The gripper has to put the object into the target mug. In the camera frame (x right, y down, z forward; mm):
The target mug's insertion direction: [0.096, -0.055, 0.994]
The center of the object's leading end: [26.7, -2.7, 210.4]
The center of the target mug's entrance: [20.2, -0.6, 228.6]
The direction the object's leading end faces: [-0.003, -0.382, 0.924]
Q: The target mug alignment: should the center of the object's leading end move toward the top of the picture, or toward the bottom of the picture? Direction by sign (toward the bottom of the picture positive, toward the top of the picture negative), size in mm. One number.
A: 3.1

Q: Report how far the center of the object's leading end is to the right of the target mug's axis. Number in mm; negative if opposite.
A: 8.1

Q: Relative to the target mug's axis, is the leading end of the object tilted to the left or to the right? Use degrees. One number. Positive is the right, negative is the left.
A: -5

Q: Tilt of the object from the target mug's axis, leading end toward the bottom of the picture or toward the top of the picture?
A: Up
